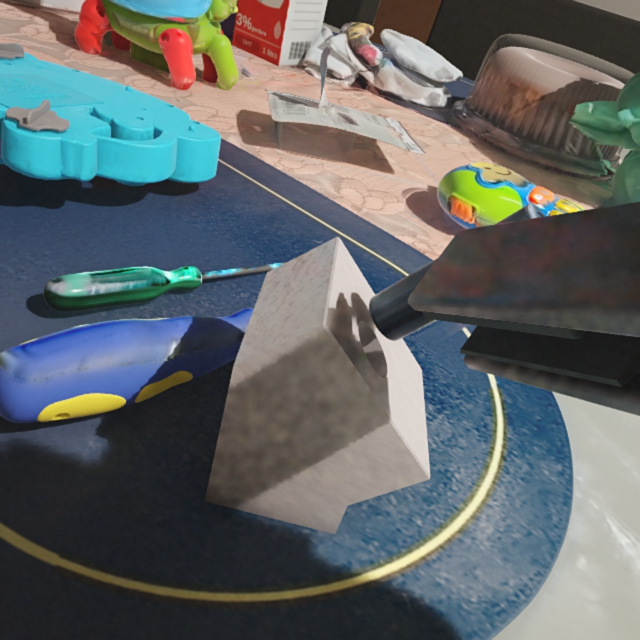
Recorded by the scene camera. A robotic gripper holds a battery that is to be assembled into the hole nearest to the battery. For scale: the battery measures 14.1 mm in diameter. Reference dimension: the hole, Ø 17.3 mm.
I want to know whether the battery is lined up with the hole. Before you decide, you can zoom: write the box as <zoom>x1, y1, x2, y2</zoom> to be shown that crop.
<zoom>250, 240, 430, 420</zoom>
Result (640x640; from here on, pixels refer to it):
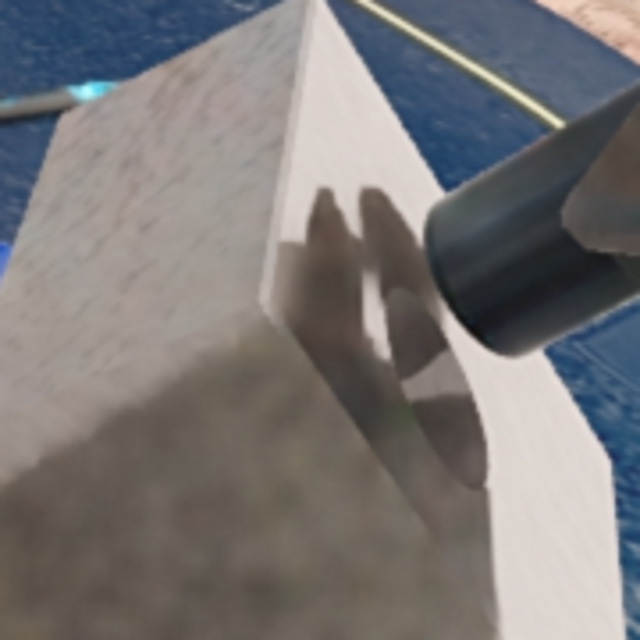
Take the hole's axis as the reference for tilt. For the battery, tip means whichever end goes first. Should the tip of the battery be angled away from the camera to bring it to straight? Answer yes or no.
no
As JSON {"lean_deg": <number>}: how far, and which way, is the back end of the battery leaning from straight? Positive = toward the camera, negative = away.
{"lean_deg": 14}
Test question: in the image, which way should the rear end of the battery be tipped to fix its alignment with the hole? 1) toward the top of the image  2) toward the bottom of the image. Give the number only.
2
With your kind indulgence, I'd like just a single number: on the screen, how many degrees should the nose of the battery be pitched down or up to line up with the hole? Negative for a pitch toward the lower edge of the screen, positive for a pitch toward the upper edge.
+5°
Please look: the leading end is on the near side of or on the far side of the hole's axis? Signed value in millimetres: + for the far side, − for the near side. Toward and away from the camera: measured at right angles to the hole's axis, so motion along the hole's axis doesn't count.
-0.3
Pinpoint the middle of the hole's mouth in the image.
(438, 387)
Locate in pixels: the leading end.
(476, 281)
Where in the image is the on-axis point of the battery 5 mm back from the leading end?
(526, 253)
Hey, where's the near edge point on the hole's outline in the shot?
(408, 402)
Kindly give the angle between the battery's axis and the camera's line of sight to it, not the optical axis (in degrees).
62
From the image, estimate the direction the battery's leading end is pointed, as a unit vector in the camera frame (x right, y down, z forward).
[-0.71, 0.43, 0.56]
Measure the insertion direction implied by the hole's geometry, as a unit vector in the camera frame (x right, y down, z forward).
[-0.85, 0.39, 0.35]
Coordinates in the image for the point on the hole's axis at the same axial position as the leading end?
(510, 357)
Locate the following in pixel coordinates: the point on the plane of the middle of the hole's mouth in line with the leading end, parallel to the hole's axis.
(404, 312)
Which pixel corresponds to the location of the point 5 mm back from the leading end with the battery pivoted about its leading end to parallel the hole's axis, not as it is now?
(533, 255)
